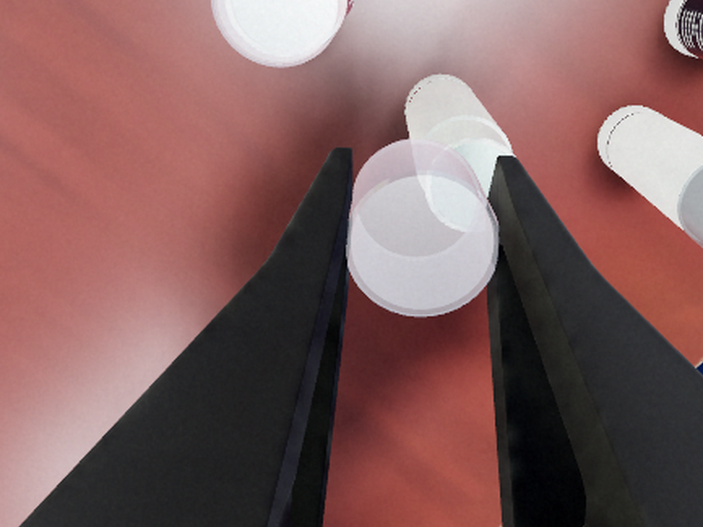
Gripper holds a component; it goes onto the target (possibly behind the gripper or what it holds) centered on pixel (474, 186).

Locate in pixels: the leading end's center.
(416, 201)
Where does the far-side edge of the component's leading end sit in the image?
(435, 258)
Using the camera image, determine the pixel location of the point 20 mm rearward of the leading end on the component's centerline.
(421, 237)
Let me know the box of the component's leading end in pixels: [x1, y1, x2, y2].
[352, 138, 480, 261]
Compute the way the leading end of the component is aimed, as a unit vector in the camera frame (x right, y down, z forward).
[-0.06, -0.28, 0.96]
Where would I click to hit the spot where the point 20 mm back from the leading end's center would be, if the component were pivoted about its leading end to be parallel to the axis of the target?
(423, 240)
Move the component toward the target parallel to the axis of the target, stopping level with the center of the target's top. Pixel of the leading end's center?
(412, 173)
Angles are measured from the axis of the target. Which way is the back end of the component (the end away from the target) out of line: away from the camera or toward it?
Toward it
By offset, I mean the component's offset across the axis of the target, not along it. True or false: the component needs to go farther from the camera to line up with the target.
True
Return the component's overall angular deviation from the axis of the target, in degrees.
2°
